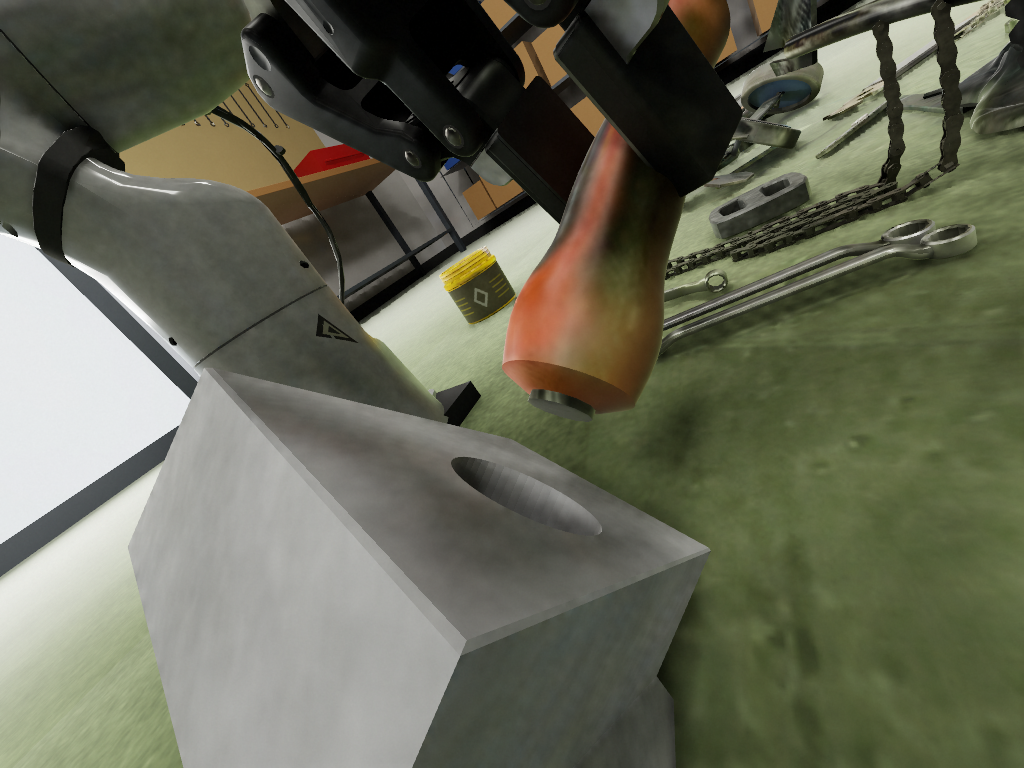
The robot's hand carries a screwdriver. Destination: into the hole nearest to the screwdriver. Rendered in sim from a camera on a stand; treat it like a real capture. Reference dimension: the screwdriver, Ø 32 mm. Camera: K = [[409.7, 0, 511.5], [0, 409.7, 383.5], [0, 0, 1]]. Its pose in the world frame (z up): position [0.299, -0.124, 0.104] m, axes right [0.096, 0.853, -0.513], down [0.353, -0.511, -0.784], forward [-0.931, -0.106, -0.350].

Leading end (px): (559, 410)
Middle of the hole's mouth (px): (525, 491)
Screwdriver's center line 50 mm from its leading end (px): (621, 208)
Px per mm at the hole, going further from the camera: 1.1
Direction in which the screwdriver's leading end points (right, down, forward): [-0.31, 0.93, -0.21]
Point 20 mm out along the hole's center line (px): (564, 402)
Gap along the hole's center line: 18.2 mm
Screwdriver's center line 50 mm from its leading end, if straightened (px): (655, 187)
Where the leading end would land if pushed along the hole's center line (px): (524, 491)
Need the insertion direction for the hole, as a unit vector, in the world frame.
[0.28, -0.81, -0.52]
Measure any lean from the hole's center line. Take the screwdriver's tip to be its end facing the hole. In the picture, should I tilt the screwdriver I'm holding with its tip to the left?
Yes
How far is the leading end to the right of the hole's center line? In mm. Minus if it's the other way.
-0.3
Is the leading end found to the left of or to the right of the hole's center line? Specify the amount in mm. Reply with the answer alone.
Left, 0.3 mm
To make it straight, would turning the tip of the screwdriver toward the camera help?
No
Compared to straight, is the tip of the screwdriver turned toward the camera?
Yes
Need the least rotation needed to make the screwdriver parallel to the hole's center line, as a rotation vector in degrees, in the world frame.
[-1, 7, -11]
